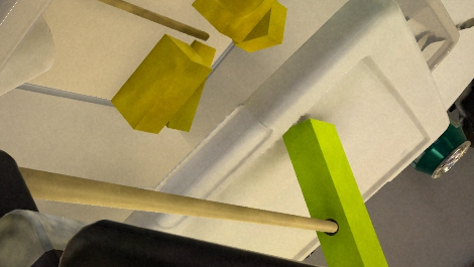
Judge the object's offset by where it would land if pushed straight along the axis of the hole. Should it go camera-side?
No.

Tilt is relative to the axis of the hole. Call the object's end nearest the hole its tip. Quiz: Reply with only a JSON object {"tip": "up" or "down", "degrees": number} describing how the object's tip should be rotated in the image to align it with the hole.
{"tip": "up", "degrees": 6}

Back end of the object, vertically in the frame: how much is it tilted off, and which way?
6°, up

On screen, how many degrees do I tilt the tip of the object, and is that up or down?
6°, up
